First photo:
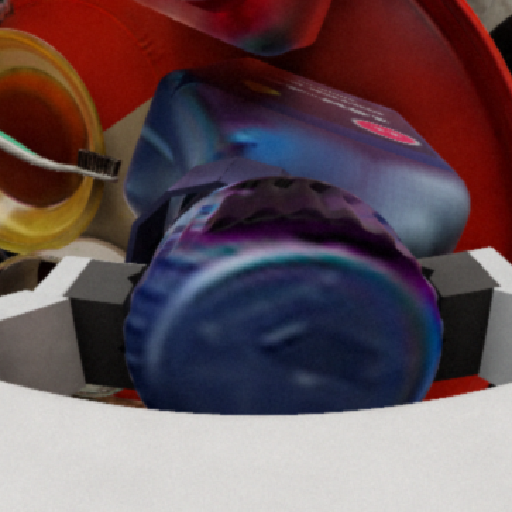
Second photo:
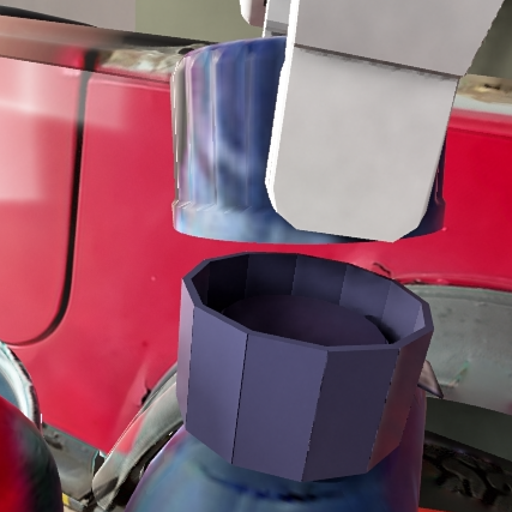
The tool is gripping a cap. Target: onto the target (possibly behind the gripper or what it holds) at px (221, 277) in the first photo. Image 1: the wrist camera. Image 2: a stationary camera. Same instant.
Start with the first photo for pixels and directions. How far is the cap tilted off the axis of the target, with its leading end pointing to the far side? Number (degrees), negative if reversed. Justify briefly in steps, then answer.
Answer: Leading end at (280, 298)
20 mm back along its center line: (283, 344)
If it were straight, that would be at (267, 358)
The difference has a component of 17.1 px to the near side
At about 5.09 px/mm, that's 17.1 / 5.09 = 3.4 mm
Its tail end leans asin(3.4 / 20) = 10° that way, so its leading end points to the far side
=> 10
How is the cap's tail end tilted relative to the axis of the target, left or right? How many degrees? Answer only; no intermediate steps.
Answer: right, 4°
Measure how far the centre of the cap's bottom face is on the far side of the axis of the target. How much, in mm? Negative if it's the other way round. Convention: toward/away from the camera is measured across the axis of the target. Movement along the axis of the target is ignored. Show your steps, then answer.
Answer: The first photo: leading end at (280, 298), target at (221, 277)
The second photo: leading end at (306, 222), target at (309, 291)
Let g be the gap along the axis, d the offset away from the first photo's camera, and s the offset to the right in the first photo
s ≈ 12.1 mm
In the first photo it looks -0.6 mm out along the axis: 0.49 g + 0.86 d - 0.1 s = -0.6
In the second photo it looks 12.5 mm out along the axis: 0.94 g - 0.04 d + 0.35 s = 12.5
Solving: g = 8.6 mm, d = -4.2 mm
=> -4.2
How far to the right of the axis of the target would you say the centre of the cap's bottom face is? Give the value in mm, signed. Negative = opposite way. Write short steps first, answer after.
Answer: Leading end at (280, 298), target at (221, 277)
Gap along the axis ≈ 8.6 mm
Pushed straight on, it lands at (284, 278)
Its miss has a component of 60.2 px right
Scale that way ≈ 4.96 px/mm
Offset = 60.2 / 4.96 = 12.1 mm
=> 12.1
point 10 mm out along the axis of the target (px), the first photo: (210, 299)
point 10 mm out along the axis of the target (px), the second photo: (319, 233)
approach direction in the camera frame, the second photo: [-0.13, 0.89, 0.43]
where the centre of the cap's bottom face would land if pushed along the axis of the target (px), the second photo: (299, 266)
